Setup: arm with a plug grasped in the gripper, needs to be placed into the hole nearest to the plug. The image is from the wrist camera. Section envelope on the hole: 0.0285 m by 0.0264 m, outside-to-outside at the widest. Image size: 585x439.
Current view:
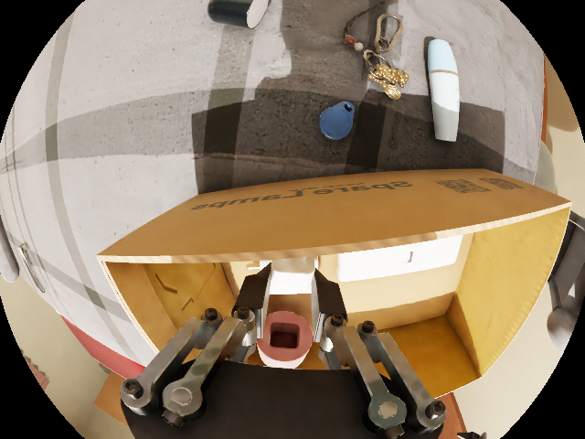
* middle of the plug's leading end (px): x=291, y=277
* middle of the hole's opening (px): x=284, y=335
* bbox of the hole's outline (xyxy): [267, 321, 299, 348]
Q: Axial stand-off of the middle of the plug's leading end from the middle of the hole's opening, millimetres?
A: Unclear from this far: roughly 63 to 85 mm. A closer look would settle it.
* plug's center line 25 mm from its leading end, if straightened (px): x=294, y=254
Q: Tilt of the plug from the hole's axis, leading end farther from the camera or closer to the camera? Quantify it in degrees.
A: farther, 7°
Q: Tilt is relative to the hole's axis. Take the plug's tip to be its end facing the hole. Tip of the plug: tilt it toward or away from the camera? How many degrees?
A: Toward, 7°
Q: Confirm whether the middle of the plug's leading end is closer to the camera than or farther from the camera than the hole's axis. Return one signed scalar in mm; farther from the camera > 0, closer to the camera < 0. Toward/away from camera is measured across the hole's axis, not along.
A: 19.7
